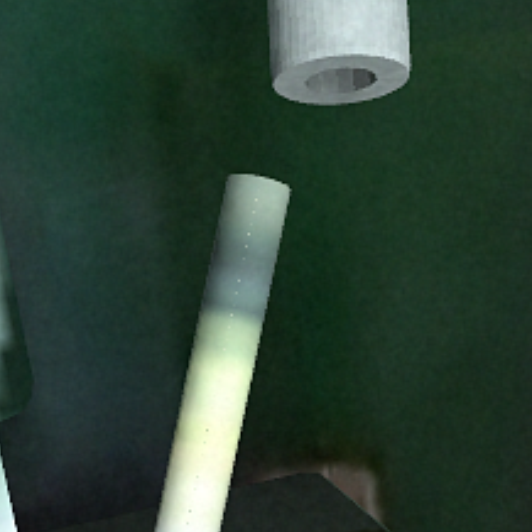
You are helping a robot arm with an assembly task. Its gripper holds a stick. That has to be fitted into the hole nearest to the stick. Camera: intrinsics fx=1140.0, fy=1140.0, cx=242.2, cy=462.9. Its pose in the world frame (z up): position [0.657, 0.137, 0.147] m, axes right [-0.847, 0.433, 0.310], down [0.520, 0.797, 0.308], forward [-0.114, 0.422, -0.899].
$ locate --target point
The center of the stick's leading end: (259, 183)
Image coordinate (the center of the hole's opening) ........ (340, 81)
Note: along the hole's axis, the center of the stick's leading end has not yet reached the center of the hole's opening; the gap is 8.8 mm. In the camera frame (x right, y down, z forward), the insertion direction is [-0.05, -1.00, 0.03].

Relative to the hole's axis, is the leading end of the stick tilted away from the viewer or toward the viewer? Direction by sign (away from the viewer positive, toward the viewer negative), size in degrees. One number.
-2
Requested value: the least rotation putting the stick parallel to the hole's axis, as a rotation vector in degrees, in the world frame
[4, -8, 12]
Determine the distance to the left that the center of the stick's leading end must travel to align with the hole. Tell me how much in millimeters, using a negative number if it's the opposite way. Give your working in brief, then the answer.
Leading end at (259, 183), hole at (340, 81)
Gap along the axis ≈ 8.8 mm
Pushed straight in, it lands at (253, 66)
Its miss has a component of 86.5 px to the left
Scale that way ≈ 13.07 px/mm
Offset = 86.5 / 13.07 = 6.6 mm
Final answer: -6.6
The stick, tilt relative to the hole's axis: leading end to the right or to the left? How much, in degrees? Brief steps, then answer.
Leading end at (259, 183)
20 mm back along its center line: (204, 444)
If it were straight, that would be at (272, 450)
The difference has a component of 67.5 px to the left
At about 13.33 px/mm, that's 67.5 / 13.33 = 5.1 mm
Its rear end leans asin(5.1 / 20) = 15° that way, so its leading end points to the right
Final answer: 15° right
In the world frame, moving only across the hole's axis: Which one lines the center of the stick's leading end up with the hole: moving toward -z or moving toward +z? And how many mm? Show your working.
Move to the right ≈ 6.6 mm, along [-0.86, 0.36, 0.35]
Move away from the viewer ≈ 4.4 mm, along [-0.16, 0.47, -0.87]
z: 6.6 × 0.35 + 4.4 × -0.87 = -1.5 mm
Final answer: 1.5 mm -z
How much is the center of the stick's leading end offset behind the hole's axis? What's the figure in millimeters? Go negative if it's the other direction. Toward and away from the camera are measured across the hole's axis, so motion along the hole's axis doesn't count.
-4.4
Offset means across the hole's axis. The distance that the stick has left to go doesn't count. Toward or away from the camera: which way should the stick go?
Away from the camera
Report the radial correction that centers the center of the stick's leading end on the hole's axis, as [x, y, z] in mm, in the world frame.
[-6.4, 4.5, -1.4]
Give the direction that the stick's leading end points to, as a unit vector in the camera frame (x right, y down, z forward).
[0.20, -0.98, -0.03]
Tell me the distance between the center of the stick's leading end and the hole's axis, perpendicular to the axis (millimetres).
7.9
